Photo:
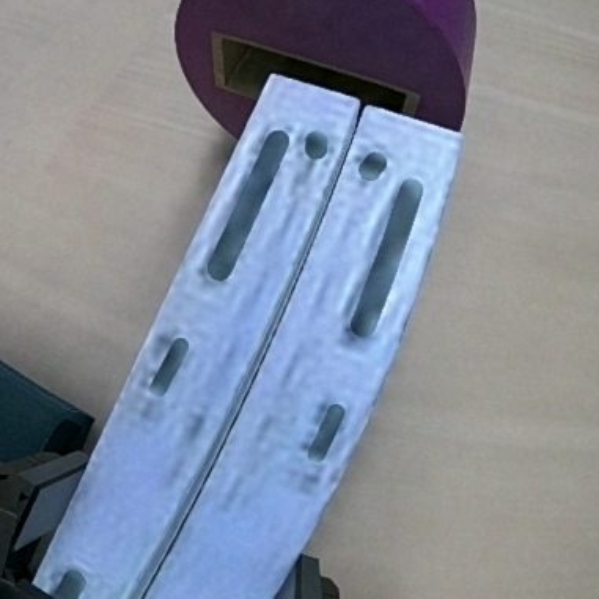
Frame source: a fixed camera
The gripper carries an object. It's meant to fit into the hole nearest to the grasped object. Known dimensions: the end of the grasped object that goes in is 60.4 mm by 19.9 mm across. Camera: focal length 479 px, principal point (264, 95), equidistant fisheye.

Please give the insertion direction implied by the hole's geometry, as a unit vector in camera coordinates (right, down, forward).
[0.40, -0.67, 0.62]
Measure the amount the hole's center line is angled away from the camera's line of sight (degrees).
48 degrees
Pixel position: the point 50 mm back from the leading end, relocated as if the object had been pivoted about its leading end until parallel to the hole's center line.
(308, 256)
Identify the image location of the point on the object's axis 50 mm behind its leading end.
(305, 269)
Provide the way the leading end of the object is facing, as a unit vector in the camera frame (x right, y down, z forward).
[0.39, -0.83, 0.40]
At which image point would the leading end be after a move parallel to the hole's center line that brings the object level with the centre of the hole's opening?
(373, 91)
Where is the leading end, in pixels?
(364, 115)
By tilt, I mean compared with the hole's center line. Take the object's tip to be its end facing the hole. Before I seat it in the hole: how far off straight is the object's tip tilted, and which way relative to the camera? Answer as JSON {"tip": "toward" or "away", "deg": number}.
{"tip": "toward", "deg": 16}
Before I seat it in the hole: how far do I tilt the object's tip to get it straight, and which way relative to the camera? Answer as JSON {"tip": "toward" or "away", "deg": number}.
{"tip": "away", "deg": 16}
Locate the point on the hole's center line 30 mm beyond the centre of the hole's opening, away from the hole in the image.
(274, 155)
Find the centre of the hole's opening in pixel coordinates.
(308, 89)
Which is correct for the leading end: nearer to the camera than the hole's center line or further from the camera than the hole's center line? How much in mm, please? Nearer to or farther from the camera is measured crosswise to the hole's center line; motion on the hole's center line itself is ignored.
Nearer, 12 mm
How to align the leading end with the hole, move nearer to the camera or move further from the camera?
Further
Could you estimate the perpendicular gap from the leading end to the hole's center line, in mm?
24 mm
